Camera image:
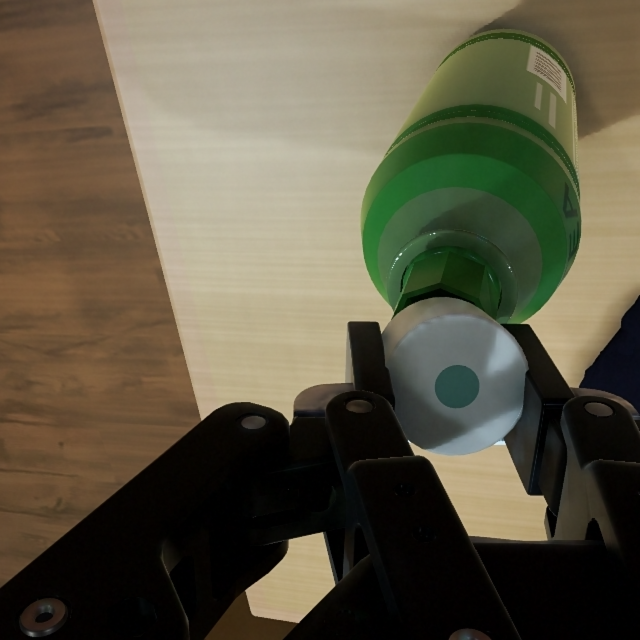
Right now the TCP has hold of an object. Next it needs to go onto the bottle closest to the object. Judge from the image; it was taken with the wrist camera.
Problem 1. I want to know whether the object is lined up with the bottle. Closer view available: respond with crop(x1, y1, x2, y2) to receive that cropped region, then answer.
crop(320, 220, 570, 470)
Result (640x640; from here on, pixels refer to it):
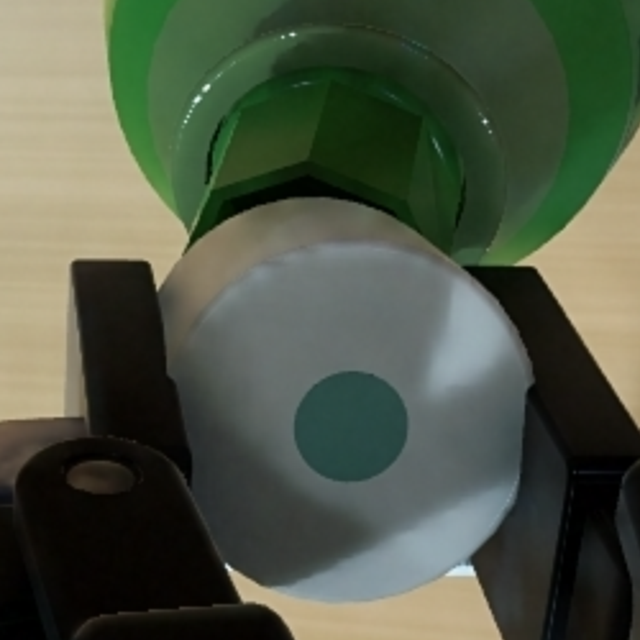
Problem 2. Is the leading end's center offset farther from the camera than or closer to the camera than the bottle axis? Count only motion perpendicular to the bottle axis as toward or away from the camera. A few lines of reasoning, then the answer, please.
Leading end at (305, 361), bottle at (307, 278)
Gap along the axis ≈ 9.8 mm
Pushed straight on, it lands at (320, 303)
Its miss has a component of 21.5 px farther from the camera
Scale that way ≈ 9.08 px/mm
Offset = 21.5 / 9.08 = 2.4 mm
Answer: farther
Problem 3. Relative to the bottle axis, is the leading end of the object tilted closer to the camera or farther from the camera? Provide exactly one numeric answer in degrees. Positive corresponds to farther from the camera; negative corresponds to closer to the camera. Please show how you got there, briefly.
Leading end at (305, 361)
20 mm back along its center line: (349, 424)
If it were straight, that would be at (271, 499)
The difference has a component of 76.3 px closer to the camera
At about 10.0 px/mm, that's 76.3 / 10.0 = 7.6 mm
Its rear end leans asin(7.6 / 20) = 22° that way, so its leading end points farther from the camera
Answer: 22
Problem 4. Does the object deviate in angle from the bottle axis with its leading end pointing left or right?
left
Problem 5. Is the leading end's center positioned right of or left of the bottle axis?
right
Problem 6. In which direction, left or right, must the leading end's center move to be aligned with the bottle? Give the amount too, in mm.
left, 1.7 mm
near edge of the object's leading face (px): (332, 196)
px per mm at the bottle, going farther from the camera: 9.1
